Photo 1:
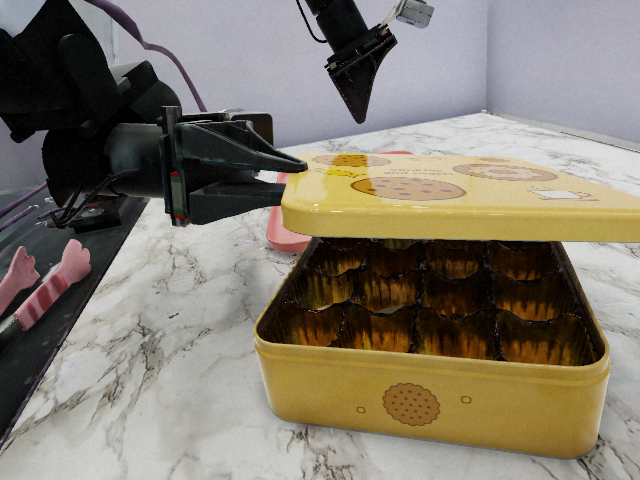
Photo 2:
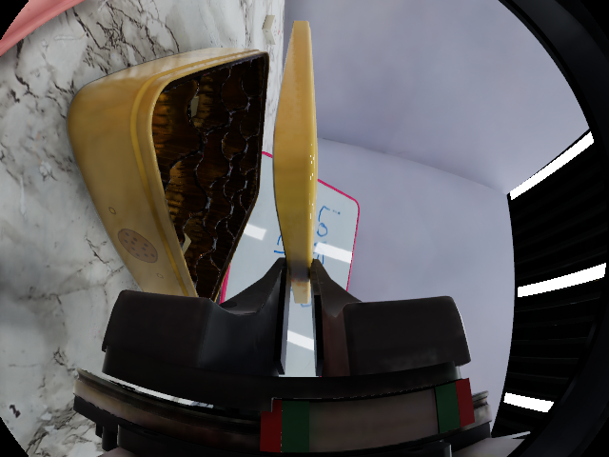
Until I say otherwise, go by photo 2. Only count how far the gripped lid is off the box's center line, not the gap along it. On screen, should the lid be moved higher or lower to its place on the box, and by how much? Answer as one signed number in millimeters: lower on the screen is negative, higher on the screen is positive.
-15 mm
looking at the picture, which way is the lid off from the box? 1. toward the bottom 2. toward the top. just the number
2
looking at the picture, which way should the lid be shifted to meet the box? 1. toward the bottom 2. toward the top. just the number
1
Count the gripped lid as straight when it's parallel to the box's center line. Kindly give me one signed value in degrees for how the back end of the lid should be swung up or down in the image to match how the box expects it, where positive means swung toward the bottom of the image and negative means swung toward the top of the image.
+11°
